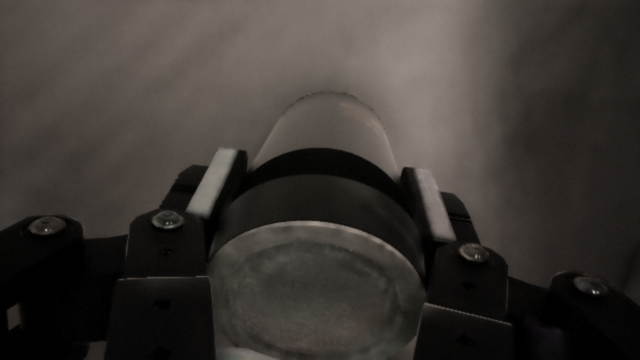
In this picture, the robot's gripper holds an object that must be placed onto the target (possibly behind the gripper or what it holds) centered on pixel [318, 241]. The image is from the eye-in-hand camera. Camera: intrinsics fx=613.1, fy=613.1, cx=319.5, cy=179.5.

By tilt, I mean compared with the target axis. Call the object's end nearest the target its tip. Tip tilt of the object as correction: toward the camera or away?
As correction, the tip should be tilted 23° away from the camera.

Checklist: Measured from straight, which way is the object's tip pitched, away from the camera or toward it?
The tip is pitched 23° toward the camera.
